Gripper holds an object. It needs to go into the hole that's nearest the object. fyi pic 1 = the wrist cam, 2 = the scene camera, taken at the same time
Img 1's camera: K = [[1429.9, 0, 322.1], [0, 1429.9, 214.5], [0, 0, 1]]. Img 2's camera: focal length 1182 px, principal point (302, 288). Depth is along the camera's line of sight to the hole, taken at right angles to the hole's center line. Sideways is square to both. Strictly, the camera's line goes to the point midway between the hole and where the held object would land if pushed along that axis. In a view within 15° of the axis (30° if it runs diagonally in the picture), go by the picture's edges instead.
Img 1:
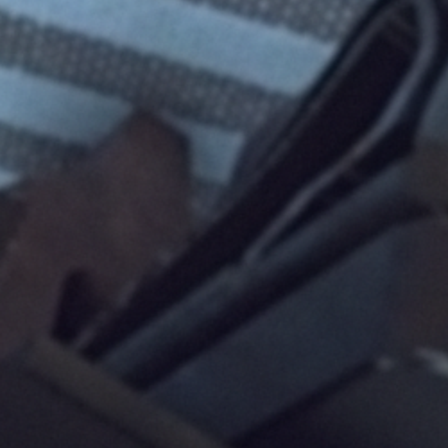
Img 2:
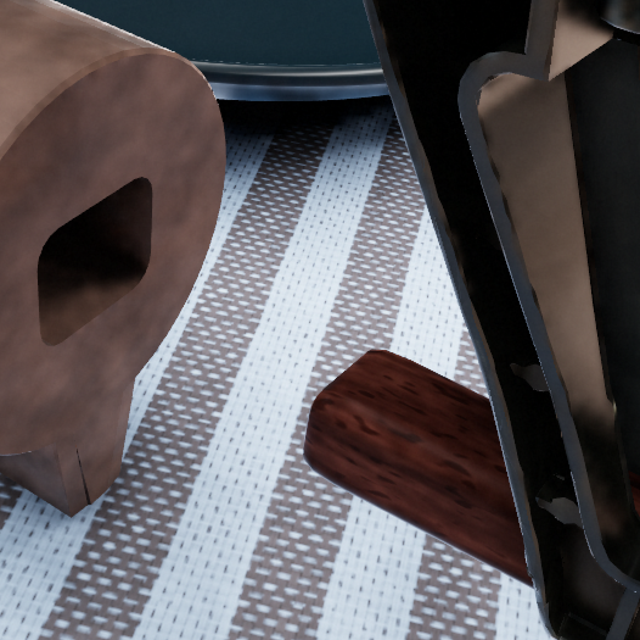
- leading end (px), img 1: (272, 199)
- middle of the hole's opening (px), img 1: (120, 341)
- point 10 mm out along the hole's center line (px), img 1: (163, 307)
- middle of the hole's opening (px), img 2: (97, 261)
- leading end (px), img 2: (334, 401)
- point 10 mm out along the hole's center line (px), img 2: (164, 296)
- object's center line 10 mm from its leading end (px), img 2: (413, 441)
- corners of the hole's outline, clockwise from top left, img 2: (35, 242), (153, 166), (150, 276), (41, 357)
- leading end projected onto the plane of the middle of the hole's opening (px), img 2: (102, 277)
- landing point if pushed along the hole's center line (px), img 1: (119, 321)
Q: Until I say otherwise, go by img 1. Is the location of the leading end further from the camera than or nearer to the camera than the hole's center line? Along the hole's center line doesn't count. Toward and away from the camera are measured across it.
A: further
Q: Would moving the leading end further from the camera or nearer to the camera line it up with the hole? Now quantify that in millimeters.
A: 2 mm nearer
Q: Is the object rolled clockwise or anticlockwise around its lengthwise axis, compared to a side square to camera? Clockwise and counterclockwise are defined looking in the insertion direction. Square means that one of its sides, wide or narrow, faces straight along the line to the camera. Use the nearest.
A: anticlockwise
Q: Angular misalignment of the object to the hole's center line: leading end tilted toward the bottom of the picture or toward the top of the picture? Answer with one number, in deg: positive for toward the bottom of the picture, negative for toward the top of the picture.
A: -1
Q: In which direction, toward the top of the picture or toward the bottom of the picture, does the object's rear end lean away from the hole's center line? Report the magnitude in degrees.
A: 1° down
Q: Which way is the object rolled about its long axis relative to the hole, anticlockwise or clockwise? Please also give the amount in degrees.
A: 7° clockwise
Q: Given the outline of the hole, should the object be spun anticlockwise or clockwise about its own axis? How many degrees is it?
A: 7° anticlockwise
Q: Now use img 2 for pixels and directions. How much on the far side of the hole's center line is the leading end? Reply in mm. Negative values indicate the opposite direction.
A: +3
